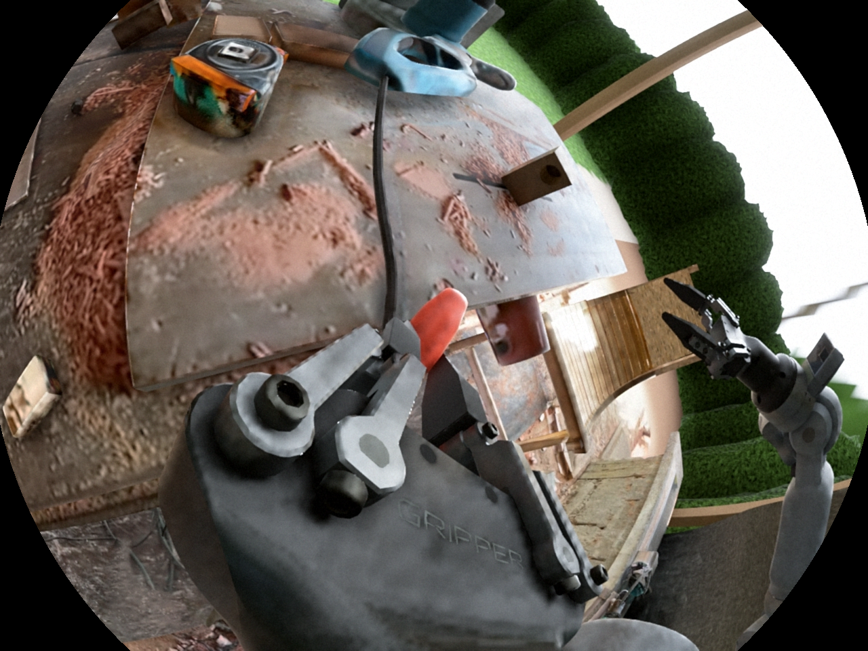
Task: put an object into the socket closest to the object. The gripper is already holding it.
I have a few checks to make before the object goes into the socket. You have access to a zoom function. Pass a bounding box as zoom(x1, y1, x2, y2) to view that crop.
zoom(330, 100, 600, 370)
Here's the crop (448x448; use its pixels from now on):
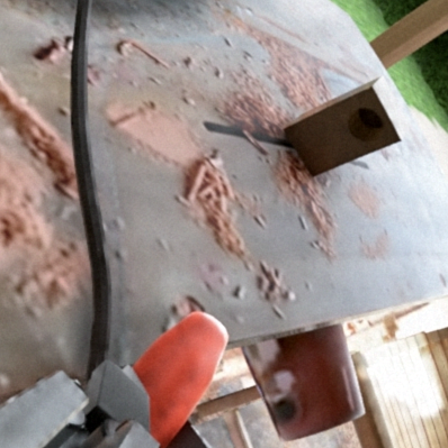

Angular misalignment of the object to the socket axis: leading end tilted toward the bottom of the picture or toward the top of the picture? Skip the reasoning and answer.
Up

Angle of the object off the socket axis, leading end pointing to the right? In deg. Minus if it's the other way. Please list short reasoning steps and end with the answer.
Leading end at x=208, y=327
20 mm back along its center line: x=171, y=376
If it were straight, that would be at x=176, y=369
The difference has a component of 6.9 px to the left
At about 3.29 px/mm, that's 6.9 / 3.29 = 2.1 mm
Its rear end leans asin(2.1 / 20) = 6° that way, so its leading end points to the right
Answer: 6
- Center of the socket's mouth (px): x=365, y=125
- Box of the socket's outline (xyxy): [347, 107, 382, 141]
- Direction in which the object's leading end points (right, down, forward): [0.57, -0.75, 0.35]
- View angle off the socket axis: 19°

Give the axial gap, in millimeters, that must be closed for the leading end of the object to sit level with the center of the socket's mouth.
Unclear at this size: about 228 to 265 mm. A closer look would settle it.
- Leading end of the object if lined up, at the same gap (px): x=209, y=326
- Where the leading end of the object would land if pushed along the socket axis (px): x=364, y=125
